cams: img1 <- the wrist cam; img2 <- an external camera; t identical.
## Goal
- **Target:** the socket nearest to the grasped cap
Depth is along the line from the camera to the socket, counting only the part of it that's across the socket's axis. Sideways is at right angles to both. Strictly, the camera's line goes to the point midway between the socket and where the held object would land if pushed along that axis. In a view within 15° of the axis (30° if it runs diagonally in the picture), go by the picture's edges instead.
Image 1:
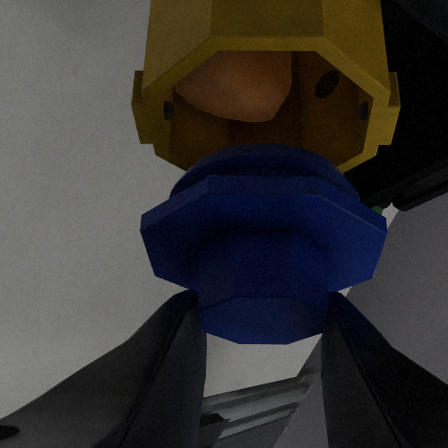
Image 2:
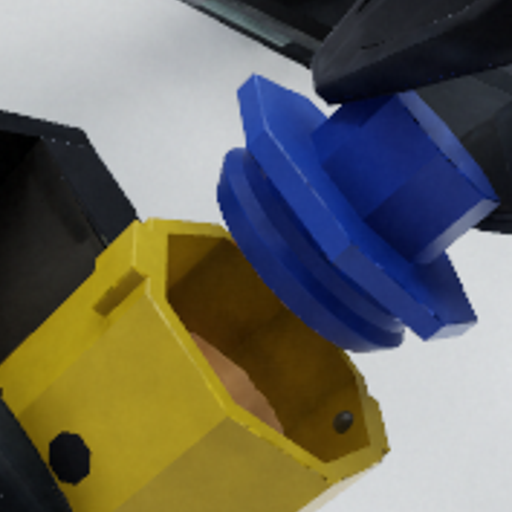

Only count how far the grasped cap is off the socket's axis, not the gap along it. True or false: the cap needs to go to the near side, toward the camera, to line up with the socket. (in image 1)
True
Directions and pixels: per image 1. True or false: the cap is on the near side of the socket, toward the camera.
False
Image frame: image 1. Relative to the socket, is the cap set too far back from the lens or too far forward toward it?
Too far back from the lens, 12.9 mm.
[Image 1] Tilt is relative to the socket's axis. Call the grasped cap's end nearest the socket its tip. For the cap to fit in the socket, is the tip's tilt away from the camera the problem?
No
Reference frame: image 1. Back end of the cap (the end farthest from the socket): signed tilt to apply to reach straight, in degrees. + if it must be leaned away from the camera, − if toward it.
-2°
